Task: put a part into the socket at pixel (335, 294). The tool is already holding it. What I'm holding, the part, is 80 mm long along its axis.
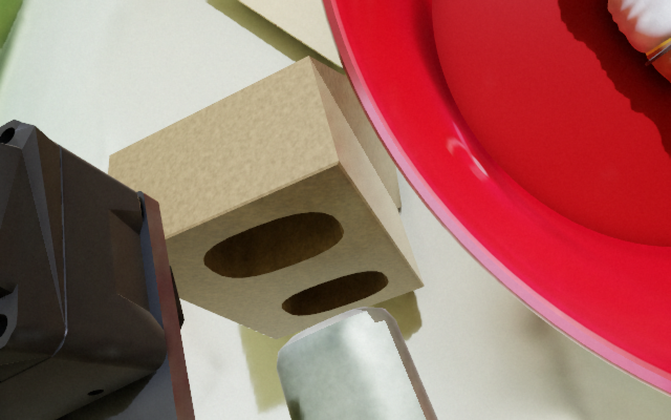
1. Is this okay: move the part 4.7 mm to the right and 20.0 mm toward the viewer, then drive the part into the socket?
Not yet. That move goes the wrong way. Tilt the part's back end 8° to the left and 8° toward the viewer, pivoting on its leading end. Shift the part 4.7 mm to the right and 20.0 mm away from the viewer. Then slide it straight in.
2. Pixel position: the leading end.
(329, 324)
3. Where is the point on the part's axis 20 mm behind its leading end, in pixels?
(349, 378)
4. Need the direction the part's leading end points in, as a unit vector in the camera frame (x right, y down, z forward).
[-0.35, -0.84, 0.41]
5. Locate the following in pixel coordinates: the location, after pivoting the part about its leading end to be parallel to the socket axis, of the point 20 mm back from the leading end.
(341, 380)
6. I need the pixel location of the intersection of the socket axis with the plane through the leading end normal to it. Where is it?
(345, 337)
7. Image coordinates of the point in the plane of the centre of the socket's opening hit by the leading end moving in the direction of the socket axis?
(319, 278)
